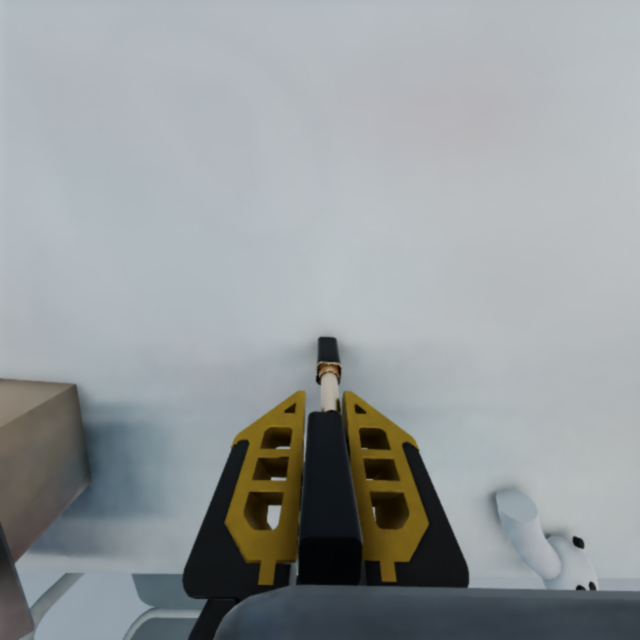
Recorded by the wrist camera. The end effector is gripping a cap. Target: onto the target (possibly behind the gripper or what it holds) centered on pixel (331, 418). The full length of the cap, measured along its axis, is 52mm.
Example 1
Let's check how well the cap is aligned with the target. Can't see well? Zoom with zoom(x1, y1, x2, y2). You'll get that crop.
zoom(270, 390, 410, 530)
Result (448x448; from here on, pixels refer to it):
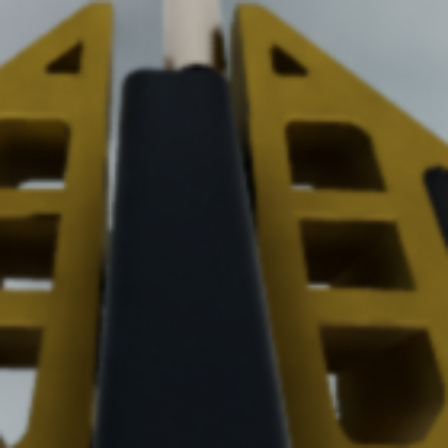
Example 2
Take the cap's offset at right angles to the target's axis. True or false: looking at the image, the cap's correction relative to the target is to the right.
True
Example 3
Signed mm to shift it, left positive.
-3 mm
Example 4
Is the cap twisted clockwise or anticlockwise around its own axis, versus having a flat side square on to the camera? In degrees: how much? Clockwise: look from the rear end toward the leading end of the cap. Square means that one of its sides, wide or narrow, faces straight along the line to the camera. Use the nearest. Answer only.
4° clockwise
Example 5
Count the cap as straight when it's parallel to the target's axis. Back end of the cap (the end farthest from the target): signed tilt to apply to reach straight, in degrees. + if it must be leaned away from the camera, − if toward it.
8°
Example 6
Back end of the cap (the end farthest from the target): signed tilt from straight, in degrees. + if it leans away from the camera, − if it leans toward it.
-8°
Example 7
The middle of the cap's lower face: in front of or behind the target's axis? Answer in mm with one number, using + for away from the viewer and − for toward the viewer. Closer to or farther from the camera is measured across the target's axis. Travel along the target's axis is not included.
3
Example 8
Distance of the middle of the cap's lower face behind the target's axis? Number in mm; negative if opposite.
3
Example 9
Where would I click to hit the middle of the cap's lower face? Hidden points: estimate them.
(174, 119)
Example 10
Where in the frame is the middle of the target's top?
(196, 92)
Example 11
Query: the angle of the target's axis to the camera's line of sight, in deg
39
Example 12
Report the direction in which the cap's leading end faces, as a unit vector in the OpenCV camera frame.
[-0.01, -0.15, 0.99]
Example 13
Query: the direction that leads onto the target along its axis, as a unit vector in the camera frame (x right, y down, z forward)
[0.00, -0.28, 0.96]
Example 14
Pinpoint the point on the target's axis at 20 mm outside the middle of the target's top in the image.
(204, 213)
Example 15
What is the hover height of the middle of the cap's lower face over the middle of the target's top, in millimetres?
1
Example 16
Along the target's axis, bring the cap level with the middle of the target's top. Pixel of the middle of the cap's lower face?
(174, 113)
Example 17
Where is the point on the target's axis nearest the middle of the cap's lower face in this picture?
(197, 98)
